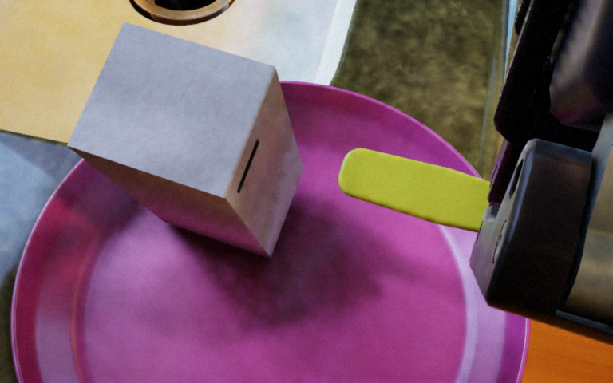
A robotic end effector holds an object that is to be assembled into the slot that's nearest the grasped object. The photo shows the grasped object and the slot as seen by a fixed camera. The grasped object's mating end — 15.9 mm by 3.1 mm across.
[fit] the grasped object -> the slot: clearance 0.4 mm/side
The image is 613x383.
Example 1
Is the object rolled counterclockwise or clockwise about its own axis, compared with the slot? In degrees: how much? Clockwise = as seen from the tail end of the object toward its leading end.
2 deg counterclockwise
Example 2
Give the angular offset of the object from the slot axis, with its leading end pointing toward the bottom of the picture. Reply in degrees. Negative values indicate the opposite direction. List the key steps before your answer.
Leading end at x=340, y=167
30 mm back along its center line: x=444, y=197
If it were straight, that would be at x=443, y=200
The difference has a component of 3.2 px toward the top of the picture
At about 3.63 px/mm, that's 3.2 / 3.63 = 0.9 mm
Its tail end leans asin(0.9 / 30) = 2° that way, so its leading end points toward the bottom of the picture
=> 2
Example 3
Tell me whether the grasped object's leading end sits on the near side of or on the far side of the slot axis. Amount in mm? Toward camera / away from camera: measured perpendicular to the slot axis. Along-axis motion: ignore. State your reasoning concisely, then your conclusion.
Leading end at x=340, y=167, slot at x=248, y=166
Gap along the axis ≈ 25.2 mm
Pushed straight in, it lands at x=258, y=141
Its miss has a component of 2.1 px to the far side
Scale that way ≈ 0.87 px/mm
Offset = 2.1 / 0.87 = 2.4 mm
=> 2.4 mm to the far side
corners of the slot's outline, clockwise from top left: x=257, y=137, x=259, y=142, x=239, y=194, x=236, y=190
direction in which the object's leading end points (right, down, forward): [-0.95, -0.28, 0.16]
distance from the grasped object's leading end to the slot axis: 8.0 mm
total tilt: 2 deg
